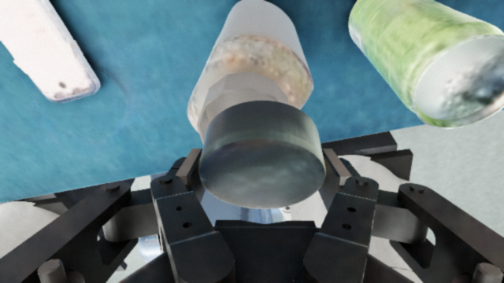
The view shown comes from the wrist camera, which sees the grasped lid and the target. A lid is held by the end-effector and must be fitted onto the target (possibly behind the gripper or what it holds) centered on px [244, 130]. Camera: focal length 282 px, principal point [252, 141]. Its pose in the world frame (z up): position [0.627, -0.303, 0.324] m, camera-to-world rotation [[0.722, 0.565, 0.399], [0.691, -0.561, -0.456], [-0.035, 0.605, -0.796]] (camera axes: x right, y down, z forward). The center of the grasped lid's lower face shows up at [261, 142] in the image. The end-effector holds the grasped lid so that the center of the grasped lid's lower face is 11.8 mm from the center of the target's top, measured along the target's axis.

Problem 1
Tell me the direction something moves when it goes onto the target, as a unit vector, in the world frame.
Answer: [0.00, 0.00, -1.00]
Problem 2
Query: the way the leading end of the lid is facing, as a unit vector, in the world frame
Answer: [-0.15, 0.14, -0.98]
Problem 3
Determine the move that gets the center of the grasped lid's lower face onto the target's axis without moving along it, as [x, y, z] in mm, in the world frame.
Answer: [-6.8, -7.4, 0.0]
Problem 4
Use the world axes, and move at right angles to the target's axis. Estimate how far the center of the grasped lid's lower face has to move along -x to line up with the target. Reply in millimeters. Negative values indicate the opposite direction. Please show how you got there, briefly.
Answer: Move right ≈ -10.0 mm, along [0.75, 0.66, 0.00]
Move farther from the camera ≈ 1.0 mm, along [0.66, -0.75, 0.00]
x: -10.0 × 0.75 + 1.0 × 0.66 = -6.8 mm
=> 6.8
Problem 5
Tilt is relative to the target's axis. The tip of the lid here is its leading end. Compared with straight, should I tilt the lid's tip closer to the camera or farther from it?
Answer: Farther from the camera.
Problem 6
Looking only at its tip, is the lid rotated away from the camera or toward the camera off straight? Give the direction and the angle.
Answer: Toward the camera, 12°
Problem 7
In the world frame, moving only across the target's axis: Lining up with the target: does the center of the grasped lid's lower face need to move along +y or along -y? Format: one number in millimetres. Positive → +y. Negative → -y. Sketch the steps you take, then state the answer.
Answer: Move right ≈ -10.0 mm, along [0.75, 0.66, 0.00]
Move farther from the camera ≈ 1.0 mm, along [0.66, -0.75, 0.00]
y: -10.0 × 0.66 + 1.0 × -0.75 = -7.4 mm
=> -7.4
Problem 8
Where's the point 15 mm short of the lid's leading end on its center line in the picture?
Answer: [261, 165]
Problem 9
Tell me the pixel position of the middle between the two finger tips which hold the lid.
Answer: [261, 166]
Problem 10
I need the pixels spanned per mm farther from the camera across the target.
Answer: 1.4
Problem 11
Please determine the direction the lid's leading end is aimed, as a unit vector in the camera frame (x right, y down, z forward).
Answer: [0.02, -0.76, 0.65]
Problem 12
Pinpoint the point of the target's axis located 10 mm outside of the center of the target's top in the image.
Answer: [243, 141]
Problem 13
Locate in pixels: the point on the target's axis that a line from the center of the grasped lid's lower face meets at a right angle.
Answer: [243, 143]
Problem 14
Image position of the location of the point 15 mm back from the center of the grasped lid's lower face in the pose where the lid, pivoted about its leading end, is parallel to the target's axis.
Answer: [261, 161]
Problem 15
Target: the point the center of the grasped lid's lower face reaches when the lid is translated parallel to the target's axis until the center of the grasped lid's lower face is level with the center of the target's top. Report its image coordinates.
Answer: [261, 130]
